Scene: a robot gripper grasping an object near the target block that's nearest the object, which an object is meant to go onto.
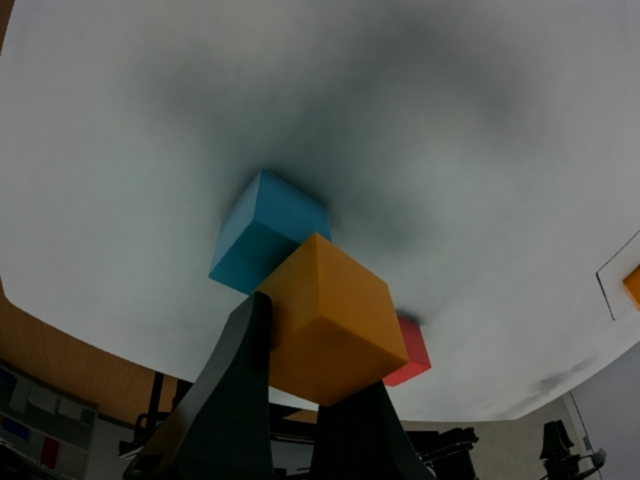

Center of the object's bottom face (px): [319, 288]
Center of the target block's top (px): [269, 272]
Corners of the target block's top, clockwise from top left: [253, 218], [337, 264], [281, 311], [206, 278]
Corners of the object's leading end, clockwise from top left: [251, 291], [315, 229], [387, 283], [322, 331]
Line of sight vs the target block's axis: 47°
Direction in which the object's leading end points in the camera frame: [-0.04, -0.56, 0.83]
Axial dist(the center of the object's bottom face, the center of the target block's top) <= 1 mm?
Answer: No
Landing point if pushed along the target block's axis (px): [318, 273]
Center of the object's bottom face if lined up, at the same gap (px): [268, 287]
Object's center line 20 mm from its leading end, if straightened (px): [323, 329]
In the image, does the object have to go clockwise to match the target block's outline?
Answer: No.
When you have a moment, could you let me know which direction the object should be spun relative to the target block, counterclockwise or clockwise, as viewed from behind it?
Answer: Counterclockwise
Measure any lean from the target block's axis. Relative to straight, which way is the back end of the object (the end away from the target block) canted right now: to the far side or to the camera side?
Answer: Camera side
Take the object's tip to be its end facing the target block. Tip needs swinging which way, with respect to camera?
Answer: Toward the camera.
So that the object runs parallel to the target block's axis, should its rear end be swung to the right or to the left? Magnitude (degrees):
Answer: 2° right
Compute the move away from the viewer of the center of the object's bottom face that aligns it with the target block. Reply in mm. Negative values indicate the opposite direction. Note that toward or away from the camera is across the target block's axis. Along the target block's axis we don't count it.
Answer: -1.3
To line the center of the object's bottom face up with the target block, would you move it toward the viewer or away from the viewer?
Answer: Toward
